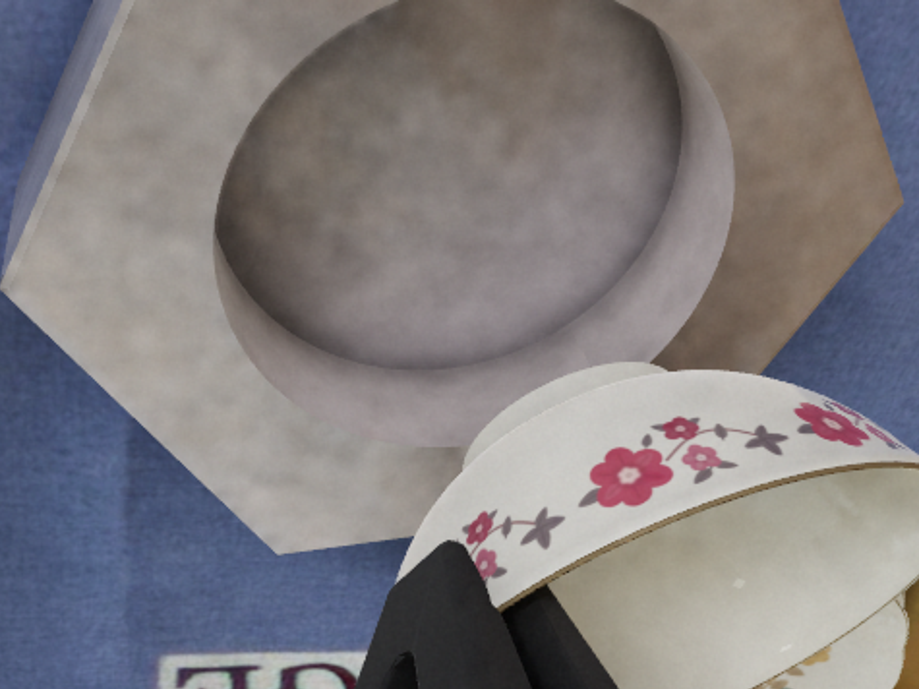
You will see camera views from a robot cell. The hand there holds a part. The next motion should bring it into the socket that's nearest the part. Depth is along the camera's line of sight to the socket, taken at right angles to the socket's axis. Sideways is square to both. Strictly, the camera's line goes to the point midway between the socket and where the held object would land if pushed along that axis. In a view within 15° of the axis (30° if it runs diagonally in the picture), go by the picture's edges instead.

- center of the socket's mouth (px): (482, 244)
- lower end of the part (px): (571, 436)
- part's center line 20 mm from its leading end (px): (622, 540)
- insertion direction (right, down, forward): [-0.20, -0.60, 0.78]
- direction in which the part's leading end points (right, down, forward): [-0.33, -0.77, 0.54]
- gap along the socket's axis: 15 mm
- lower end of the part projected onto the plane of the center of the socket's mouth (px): (546, 381)
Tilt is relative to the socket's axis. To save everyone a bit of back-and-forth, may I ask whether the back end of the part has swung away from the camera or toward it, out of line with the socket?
Away
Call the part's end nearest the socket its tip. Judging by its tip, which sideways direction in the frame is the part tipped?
Left
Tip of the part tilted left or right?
Left
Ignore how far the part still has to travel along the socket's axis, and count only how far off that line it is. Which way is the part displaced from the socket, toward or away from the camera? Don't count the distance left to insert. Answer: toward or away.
away
